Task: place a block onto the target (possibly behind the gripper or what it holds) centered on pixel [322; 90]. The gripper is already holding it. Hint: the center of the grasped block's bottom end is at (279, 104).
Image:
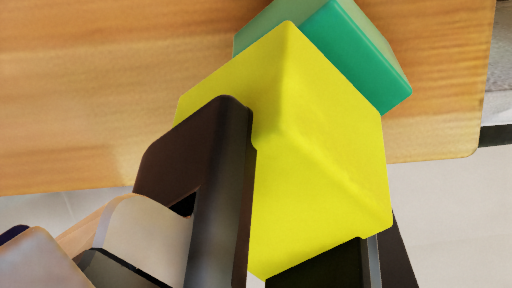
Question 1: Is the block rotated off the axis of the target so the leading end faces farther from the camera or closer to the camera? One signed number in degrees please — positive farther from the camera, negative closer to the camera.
-11
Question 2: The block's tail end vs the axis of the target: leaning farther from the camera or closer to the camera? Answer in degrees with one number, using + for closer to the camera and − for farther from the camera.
-11
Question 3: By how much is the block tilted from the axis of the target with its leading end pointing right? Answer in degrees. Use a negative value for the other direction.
+7
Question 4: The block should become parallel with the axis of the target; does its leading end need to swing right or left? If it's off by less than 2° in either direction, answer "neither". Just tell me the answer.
Left
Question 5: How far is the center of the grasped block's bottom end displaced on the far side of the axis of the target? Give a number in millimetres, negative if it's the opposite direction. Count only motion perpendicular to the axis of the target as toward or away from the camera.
-4.4
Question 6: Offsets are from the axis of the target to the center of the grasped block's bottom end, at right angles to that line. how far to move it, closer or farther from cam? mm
farther, 4.4 mm
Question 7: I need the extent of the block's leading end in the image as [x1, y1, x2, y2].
[177, 15, 382, 174]
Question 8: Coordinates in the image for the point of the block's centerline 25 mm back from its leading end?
(273, 198)
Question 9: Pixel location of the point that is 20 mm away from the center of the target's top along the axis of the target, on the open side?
(333, 138)
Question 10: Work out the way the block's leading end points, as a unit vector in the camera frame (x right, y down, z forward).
[0.07, -0.69, 0.72]
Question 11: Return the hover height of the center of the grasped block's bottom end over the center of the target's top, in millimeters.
11.1 mm
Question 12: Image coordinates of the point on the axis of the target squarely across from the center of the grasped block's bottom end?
(328, 115)
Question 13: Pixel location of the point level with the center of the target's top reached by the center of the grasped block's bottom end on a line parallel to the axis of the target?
(277, 80)
